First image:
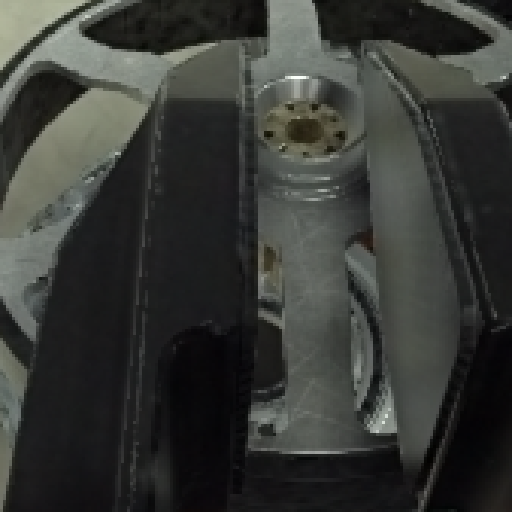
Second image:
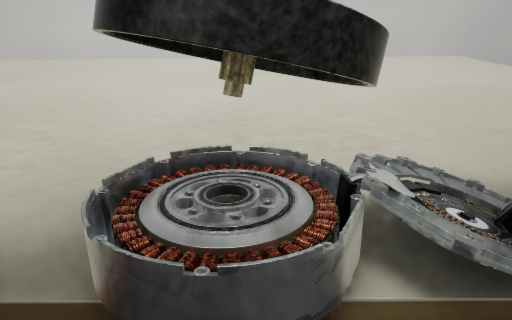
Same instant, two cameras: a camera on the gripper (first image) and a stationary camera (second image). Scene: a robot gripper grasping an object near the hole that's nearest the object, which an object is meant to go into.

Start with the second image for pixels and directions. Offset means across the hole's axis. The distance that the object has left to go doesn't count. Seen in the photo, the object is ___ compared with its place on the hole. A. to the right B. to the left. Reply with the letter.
A

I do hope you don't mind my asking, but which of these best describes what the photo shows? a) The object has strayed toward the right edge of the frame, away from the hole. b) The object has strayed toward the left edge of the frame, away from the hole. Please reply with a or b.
a

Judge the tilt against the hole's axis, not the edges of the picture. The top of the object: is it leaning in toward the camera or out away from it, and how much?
Out away from the camera, 8 degrees

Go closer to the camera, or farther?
Farther.

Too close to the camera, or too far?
Too close.

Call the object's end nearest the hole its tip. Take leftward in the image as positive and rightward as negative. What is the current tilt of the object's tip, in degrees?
12°

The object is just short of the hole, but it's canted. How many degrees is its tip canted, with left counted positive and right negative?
+12°

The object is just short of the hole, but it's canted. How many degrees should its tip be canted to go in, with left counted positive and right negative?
-12°
